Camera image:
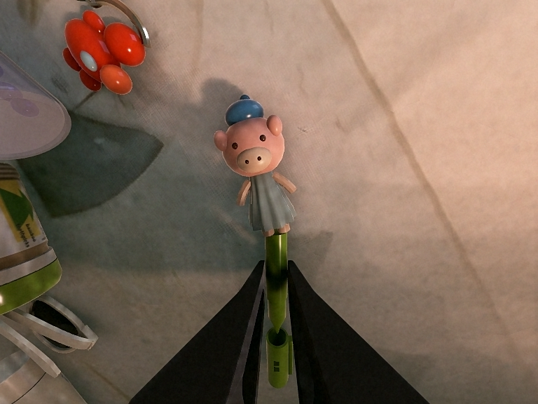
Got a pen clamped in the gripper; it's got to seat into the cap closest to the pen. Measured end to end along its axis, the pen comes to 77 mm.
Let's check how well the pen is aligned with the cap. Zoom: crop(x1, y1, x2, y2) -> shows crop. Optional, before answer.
crop(210, 260, 310, 360)
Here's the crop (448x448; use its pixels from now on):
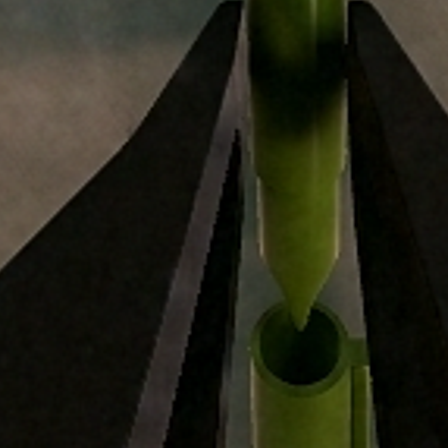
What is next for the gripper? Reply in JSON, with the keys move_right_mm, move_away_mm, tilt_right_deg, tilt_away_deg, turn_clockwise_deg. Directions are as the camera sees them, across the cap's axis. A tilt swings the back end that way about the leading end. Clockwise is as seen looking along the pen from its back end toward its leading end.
{"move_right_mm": -0.1, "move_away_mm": -2.1, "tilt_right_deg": 0, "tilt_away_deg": 0, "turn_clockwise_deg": 0}
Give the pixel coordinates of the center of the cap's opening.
[299, 343]
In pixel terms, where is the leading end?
[300, 325]
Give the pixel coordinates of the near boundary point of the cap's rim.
[300, 386]
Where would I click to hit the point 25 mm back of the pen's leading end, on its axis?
[298, 190]
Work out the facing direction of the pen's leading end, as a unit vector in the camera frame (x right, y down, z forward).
[0.02, 0.97, 0.23]
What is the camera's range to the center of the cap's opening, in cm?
15.1 cm
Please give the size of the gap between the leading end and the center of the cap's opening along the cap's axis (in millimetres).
0.9
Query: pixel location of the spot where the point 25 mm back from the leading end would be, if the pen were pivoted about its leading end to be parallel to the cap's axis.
[298, 189]
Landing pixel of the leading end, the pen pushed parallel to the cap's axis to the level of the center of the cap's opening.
[300, 329]
